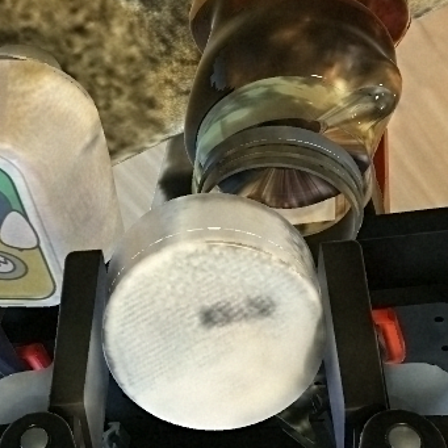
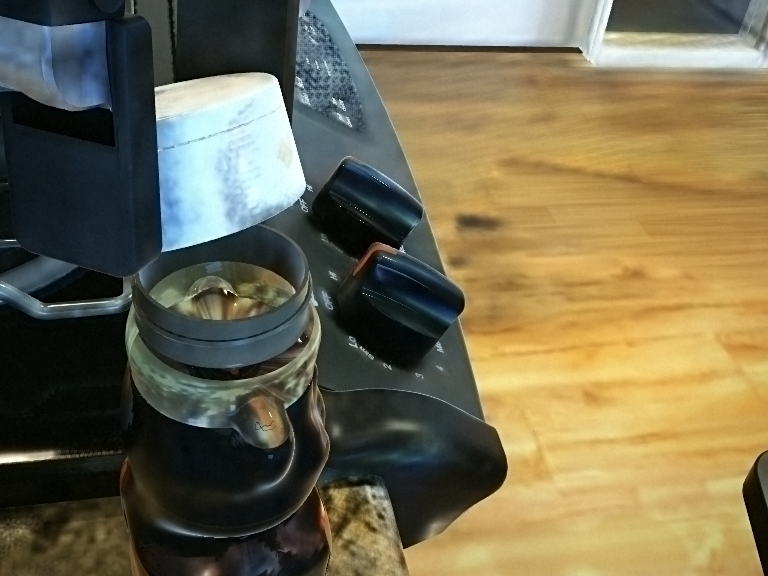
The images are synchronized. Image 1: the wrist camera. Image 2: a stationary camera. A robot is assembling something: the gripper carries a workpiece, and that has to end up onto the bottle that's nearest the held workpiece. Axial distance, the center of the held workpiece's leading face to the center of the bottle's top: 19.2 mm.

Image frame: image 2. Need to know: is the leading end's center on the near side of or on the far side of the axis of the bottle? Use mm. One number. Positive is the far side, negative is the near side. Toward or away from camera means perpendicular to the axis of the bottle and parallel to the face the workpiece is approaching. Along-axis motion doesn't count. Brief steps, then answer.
Image 2: leading end at (188, 211), bottle at (223, 266)
Image 1: leading end at (210, 288), bottle at (276, 222)
Let g be the gap along the axis, d the offset away from image 2's camera, and s the offset to the right in image 2
s ≈ -5.9 mm
In image 2 it looks 9.3 mm out along the axis: 0.8 g + 0.61 d + 0.01 s = 9.3
In image 1 it looks 14.1 mm out along the axis: 0.72 g - 0.39 d + 0.58 s = 14.1
Solving: g = 19.1 mm, d = -9.7 mm
So: -9.7
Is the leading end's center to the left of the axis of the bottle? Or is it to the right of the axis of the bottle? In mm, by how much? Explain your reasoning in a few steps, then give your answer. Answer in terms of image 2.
Leading end at (188, 211), bottle at (223, 266)
Gap along the axis ≈ 19.2 mm
Pushed straight on, it lands at (192, 299)
Its miss has a component of 32.0 px left
Scale that way ≈ 5.43 px/mm
Offset = 32.0 / 5.43 = 5.9 mm
So: left, 5.9 mm
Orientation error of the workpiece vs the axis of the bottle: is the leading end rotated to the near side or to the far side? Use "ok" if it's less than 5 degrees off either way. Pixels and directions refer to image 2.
near side
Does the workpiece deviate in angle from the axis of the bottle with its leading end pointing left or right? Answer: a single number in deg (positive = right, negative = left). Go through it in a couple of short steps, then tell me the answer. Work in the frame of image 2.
Leading end at (188, 211)
10 mm back along its center line: (171, 154)
If it were straight, that would be at (186, 160)
The difference has a component of 14.5 px left
At about 6.27 px/mm, that's 14.5 / 6.27 = 2.3 mm
Its tail end leans asin(2.3 / 10) = 13° that way, so its leading end points right
So: +13
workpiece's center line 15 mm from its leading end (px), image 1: (212, 329)
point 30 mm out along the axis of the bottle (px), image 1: (264, 339)
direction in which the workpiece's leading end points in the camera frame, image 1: [0.06, -0.42, 0.91]
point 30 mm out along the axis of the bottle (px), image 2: (221, 127)
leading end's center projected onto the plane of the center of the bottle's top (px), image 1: (222, 218)
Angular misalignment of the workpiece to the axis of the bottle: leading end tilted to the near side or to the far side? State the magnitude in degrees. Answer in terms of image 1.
far side, 22 degrees
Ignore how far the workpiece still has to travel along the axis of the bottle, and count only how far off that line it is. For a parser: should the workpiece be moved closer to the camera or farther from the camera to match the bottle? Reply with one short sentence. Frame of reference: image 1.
It should be moved closer to the camera.
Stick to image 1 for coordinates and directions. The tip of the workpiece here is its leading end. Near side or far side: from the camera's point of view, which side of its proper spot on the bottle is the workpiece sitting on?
Far side
